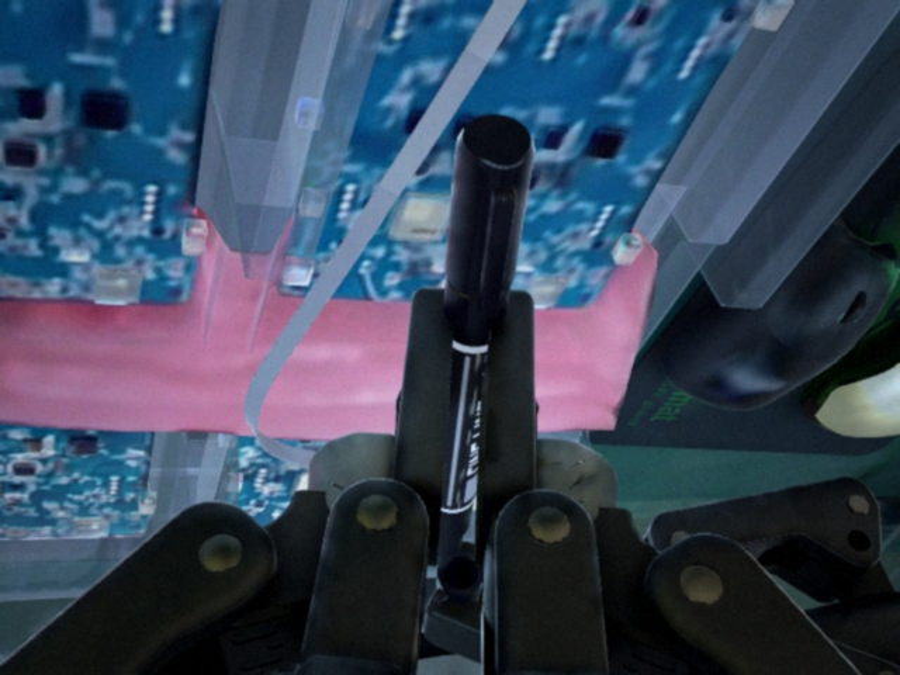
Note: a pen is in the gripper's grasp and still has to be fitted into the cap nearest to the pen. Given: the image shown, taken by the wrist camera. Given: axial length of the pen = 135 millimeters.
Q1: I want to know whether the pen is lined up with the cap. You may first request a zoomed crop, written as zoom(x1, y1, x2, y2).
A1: zoom(380, 490, 530, 640)
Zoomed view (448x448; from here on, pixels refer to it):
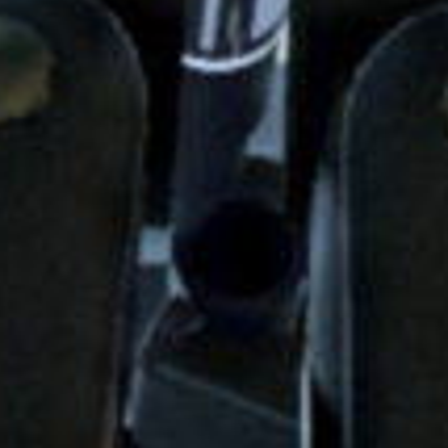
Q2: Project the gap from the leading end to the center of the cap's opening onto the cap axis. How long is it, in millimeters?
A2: 0.8 mm
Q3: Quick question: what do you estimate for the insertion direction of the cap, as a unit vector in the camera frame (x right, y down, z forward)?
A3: [-0.06, 0.58, 0.81]
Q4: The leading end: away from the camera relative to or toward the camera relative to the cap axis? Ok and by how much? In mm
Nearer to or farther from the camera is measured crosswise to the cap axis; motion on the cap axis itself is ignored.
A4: 0.0 mm
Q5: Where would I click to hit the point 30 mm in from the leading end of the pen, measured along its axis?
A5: [206, 67]
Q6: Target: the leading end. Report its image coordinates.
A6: [184, 235]
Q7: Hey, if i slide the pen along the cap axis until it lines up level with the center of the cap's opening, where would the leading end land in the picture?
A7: [184, 239]
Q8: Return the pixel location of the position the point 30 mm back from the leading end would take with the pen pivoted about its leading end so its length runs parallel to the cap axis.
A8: [205, 67]
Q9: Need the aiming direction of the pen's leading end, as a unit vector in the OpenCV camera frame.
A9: [-0.06, 0.58, 0.81]
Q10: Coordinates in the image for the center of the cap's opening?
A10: [240, 248]
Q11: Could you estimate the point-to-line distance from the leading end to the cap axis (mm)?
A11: 4.5 mm
